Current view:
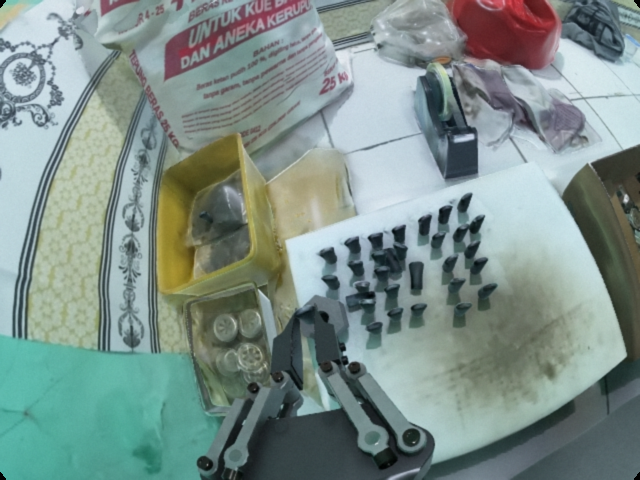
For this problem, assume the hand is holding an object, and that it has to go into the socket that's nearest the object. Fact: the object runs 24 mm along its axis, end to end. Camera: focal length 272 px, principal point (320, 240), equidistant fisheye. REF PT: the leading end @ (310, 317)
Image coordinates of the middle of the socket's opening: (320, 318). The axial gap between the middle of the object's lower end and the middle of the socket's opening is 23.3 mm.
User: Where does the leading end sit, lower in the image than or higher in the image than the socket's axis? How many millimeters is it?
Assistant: lower, 0.8 mm
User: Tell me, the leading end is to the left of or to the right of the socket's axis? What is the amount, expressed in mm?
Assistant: left, 1.6 mm
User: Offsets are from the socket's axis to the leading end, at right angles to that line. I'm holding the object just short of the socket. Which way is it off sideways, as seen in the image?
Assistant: Left.
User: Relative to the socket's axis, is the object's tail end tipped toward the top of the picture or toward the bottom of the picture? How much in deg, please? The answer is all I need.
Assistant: up, 5.8°
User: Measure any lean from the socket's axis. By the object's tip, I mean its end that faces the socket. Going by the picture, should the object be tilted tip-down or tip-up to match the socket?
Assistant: tip-up
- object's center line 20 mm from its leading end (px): (304, 312)
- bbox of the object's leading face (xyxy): [302, 309, 318, 325]
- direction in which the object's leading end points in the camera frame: [0.16, 0.44, 0.88]
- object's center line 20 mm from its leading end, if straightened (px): (301, 315)
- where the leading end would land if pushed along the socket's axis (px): (318, 319)
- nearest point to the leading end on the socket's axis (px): (312, 316)
